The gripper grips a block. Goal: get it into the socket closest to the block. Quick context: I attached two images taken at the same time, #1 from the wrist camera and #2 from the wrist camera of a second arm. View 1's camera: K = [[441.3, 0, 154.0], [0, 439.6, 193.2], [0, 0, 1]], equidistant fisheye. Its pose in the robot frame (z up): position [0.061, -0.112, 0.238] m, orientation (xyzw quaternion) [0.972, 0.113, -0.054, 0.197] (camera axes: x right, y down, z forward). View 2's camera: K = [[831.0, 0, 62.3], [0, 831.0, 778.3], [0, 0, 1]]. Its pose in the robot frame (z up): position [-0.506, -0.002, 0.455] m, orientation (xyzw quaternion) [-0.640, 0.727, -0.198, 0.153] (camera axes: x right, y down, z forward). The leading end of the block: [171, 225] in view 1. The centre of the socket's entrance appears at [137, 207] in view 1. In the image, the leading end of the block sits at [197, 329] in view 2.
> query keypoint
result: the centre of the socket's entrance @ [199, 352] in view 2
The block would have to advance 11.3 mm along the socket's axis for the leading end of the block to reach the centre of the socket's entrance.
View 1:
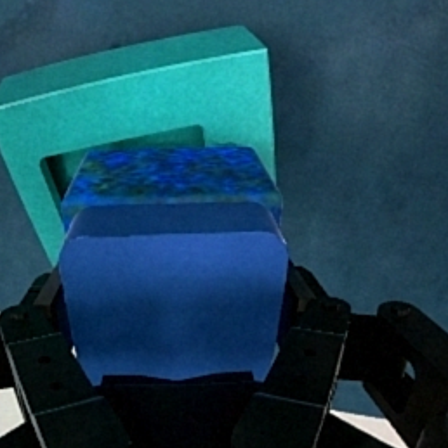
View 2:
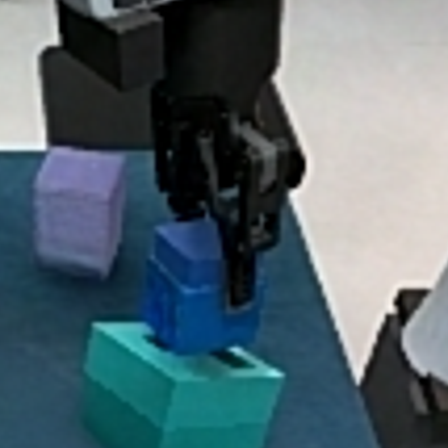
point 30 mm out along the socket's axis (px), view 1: [141, 257]
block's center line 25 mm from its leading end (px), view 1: [172, 258]
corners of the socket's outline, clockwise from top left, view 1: [36, 159], [204, 123], [221, 248], [84, 274]
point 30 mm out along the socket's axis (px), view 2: [212, 307]
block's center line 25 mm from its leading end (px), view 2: [202, 293]
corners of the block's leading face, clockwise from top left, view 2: [139, 316], [215, 303], [257, 342], [177, 357]
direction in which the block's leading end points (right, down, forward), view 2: [-0.02, 0.60, 0.80]
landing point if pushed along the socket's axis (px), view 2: [192, 345]
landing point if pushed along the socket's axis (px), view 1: [168, 207]
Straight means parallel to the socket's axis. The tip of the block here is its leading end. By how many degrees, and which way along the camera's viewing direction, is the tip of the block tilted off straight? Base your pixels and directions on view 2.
11° away from the camera
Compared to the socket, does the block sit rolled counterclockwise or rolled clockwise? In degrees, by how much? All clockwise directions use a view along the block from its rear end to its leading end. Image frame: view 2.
9 degrees clockwise
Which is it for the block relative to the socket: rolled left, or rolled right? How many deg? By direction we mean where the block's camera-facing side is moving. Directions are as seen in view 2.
9 degrees left
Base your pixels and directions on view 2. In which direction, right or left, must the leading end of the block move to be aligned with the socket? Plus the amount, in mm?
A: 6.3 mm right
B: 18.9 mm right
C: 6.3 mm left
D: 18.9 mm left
A
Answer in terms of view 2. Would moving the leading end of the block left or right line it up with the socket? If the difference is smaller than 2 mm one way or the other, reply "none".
right
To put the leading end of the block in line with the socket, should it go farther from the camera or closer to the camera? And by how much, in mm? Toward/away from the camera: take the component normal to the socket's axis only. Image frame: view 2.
11.7 mm closer
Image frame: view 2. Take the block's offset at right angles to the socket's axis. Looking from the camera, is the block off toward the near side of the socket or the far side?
Far side
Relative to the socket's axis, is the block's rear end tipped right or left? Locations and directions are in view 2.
left
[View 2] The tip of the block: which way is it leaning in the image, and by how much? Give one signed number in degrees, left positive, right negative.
-7°
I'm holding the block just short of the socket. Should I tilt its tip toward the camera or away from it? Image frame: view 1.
Toward the camera.
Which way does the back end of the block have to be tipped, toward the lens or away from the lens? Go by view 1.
Away from the lens
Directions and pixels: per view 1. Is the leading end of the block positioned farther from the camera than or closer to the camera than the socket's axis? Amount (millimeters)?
2.1 mm farther
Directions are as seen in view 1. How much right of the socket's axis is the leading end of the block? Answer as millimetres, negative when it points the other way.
13.1
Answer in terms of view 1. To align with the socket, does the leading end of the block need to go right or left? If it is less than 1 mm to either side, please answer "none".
left
